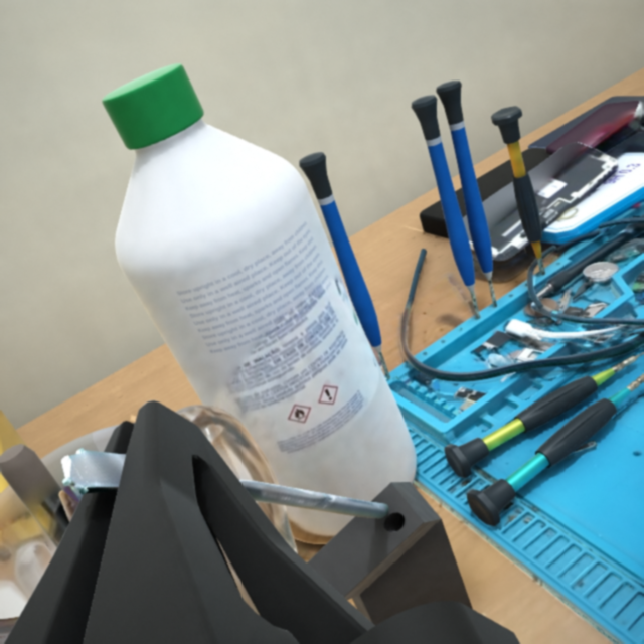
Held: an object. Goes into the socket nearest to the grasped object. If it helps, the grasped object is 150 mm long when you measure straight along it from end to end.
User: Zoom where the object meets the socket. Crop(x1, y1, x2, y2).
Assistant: crop(330, 440, 440, 550)
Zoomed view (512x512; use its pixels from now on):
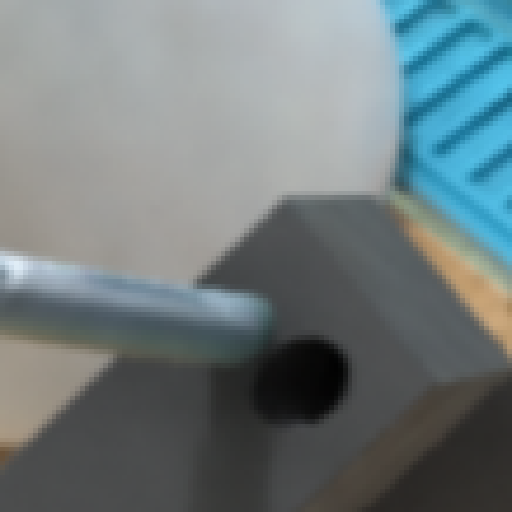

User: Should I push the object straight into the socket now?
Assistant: No. Tilt the object's tail end 5.5° down in the image, pivoting on its leading end. Shift the object 4.2 mm down in the image and 3.1 mm towards the camera. Then push it straight in.
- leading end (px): [248, 332]
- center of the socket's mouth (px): [300, 383]
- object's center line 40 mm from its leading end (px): [45, 297]
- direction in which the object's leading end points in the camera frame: [0.40, 0.31, 0.86]
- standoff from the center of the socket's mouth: 0.4 mm
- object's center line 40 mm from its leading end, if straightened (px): [37, 361]
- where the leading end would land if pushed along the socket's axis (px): [250, 331]
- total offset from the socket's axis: 5.2 mm
